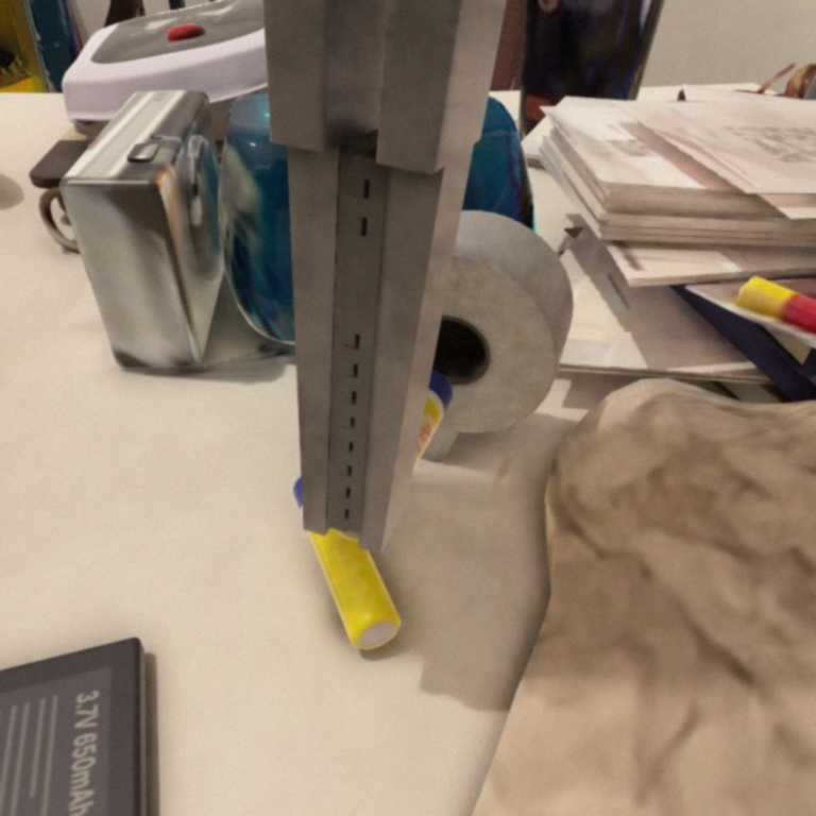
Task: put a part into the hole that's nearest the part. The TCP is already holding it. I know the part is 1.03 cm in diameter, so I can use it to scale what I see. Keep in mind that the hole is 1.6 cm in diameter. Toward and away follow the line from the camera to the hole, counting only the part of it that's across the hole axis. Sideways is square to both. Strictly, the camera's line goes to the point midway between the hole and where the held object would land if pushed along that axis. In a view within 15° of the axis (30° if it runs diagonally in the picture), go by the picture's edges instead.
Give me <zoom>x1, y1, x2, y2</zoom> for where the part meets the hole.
<zoom>380, 270, 520, 410</zoom>
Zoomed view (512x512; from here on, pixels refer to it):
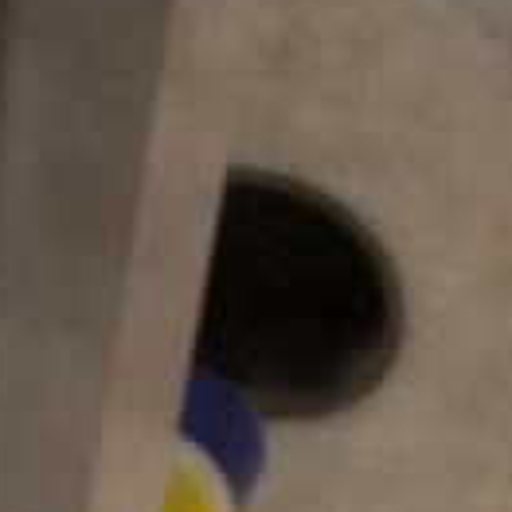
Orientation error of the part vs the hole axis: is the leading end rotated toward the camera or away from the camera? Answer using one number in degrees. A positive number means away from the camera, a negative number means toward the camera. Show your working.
If it were straight, the part would be seen about 40° from end-on
It's seen about 36° from end-on
Its back end leans 40 - 36 = 4° toward the camera, so its leading end points away from the camera
Final answer: 4
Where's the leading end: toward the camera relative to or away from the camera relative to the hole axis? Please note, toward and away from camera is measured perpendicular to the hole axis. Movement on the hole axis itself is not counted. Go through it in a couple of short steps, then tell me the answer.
Leading end at (193, 420), hole at (257, 298)
Gap along the axis ≈ 10.9 mm
Pushed straight in, it lands at (247, 321)
Its miss has a component of 25.4 px away from the camera
Scale that way ≈ 12.98 px/mm
Offset = 25.4 / 12.98 = 2.0 mm
Final answer: away
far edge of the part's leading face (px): (163, 475)
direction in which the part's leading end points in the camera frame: [0.34, -0.53, 0.78]
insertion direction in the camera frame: [0.34, -0.59, 0.73]
